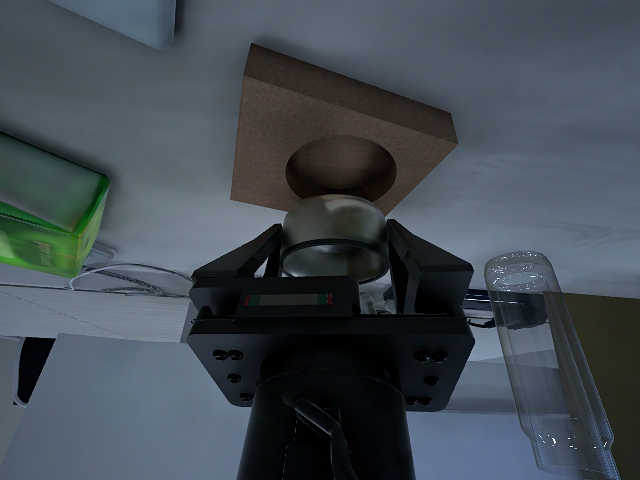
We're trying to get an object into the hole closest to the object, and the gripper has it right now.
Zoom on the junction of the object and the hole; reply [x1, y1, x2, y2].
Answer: [260, 100, 460, 300]
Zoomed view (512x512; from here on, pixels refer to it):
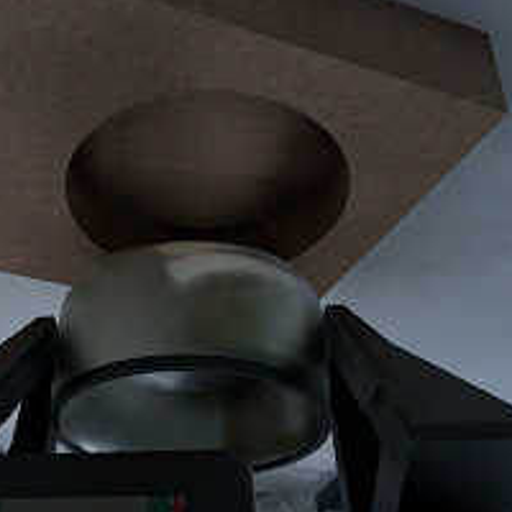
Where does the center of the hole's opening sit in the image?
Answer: [205, 199]
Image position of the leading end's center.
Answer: [190, 304]
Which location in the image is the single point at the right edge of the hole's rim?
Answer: [347, 199]
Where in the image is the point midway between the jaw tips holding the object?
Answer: [189, 331]
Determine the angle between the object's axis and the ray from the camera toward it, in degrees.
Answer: 57°
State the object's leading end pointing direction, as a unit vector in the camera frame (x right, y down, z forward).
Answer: [0.04, -0.88, 0.48]
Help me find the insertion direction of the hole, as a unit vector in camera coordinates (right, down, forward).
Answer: [0.03, -0.88, 0.46]
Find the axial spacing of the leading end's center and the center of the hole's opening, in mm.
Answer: 15 mm
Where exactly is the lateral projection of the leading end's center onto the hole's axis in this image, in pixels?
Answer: [205, 248]
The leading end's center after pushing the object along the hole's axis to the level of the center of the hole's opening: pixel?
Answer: [191, 259]
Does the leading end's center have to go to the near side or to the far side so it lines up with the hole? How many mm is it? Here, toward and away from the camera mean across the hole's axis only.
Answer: near side, 26 mm
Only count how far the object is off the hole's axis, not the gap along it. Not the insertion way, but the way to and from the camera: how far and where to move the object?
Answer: 26 mm closer to the camera
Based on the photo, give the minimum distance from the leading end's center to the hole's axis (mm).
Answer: 26 mm
